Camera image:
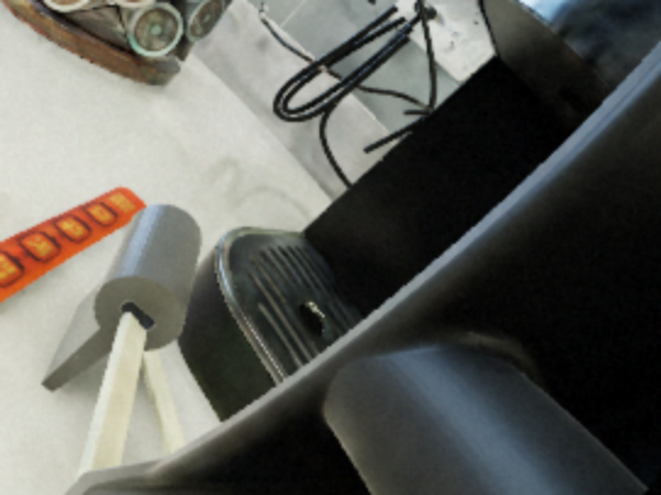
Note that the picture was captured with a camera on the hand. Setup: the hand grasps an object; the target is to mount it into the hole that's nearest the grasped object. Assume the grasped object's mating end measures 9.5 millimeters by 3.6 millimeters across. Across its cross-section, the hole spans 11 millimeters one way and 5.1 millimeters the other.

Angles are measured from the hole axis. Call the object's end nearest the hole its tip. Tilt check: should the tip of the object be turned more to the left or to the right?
right
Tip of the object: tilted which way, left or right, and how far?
3.0° to the left
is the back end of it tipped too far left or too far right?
right
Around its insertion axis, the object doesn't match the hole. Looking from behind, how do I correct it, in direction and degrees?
Counter-clockwise by 14.1°
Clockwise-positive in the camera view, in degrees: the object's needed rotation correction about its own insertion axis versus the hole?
-14.1°
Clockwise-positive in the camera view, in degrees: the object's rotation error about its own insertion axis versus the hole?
14.1°
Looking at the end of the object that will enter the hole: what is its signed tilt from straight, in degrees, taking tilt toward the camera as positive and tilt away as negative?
-4.5°
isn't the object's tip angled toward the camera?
no
